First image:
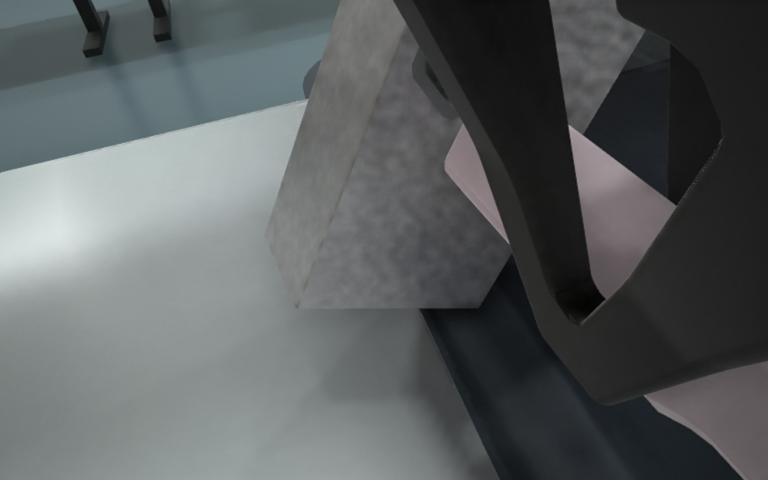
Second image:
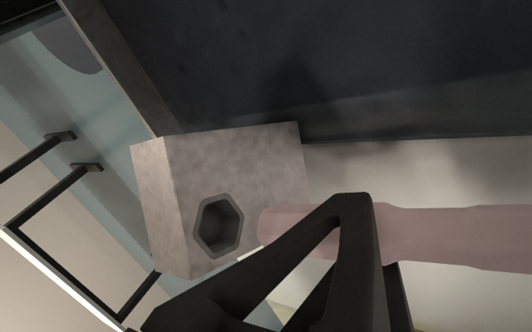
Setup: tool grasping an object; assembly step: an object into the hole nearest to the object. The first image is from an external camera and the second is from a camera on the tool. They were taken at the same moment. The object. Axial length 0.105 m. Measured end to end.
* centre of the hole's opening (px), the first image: (478, 51)
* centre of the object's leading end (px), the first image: (492, 144)
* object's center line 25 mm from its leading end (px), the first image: (574, 220)
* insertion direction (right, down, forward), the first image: [-0.40, -0.59, 0.70]
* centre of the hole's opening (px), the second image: (220, 225)
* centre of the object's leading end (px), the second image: (271, 228)
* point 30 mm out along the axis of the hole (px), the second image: (265, 228)
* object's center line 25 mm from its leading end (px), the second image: (317, 230)
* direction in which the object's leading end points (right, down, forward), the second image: [-0.74, 0.10, 0.66]
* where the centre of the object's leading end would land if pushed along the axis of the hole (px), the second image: (240, 226)
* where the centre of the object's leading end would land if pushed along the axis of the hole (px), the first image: (439, 98)
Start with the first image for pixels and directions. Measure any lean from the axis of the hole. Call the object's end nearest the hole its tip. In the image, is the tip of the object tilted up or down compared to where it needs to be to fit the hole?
up
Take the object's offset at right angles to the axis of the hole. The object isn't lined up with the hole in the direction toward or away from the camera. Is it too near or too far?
Too near
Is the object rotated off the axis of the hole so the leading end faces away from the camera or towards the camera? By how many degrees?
1 degree towards
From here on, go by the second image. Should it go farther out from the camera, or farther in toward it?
Farther in toward the camera, 12.8 mm.
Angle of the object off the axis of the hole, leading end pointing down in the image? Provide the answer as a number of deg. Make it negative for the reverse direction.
1
